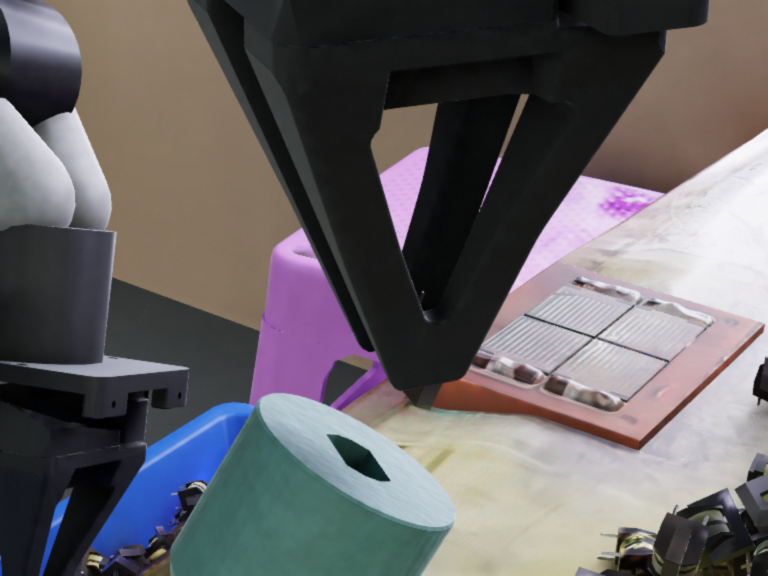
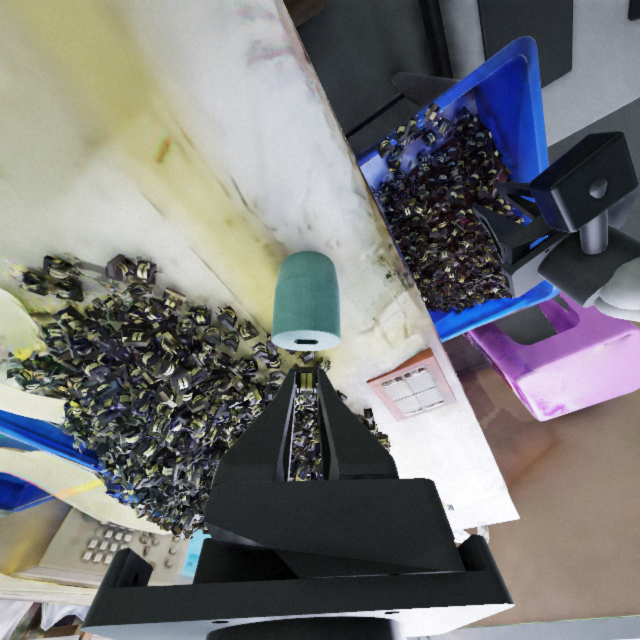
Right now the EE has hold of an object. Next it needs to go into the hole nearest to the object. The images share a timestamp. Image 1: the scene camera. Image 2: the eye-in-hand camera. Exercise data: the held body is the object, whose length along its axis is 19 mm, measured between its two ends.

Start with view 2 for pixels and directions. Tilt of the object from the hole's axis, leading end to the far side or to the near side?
far side
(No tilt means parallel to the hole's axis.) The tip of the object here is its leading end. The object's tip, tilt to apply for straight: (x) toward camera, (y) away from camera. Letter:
x
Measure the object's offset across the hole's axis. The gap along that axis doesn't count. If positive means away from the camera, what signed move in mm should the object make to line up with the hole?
-1.9 mm
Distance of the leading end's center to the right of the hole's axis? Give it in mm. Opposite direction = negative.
+0.7
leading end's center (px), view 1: (407, 389)
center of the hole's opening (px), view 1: (358, 457)
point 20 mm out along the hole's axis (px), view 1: (411, 372)
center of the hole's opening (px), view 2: (306, 342)
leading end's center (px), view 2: (306, 367)
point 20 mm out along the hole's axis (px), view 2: (305, 373)
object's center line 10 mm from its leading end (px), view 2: (306, 383)
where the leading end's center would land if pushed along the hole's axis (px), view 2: (307, 342)
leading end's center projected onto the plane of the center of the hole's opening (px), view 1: (364, 458)
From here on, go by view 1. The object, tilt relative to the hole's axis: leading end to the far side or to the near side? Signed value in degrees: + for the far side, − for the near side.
+4.4
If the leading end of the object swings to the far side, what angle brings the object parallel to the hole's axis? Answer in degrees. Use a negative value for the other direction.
-4.4
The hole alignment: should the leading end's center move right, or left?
left
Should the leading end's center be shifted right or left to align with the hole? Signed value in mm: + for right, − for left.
-1.1
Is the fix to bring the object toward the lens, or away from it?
Toward the lens, 1.7 mm.
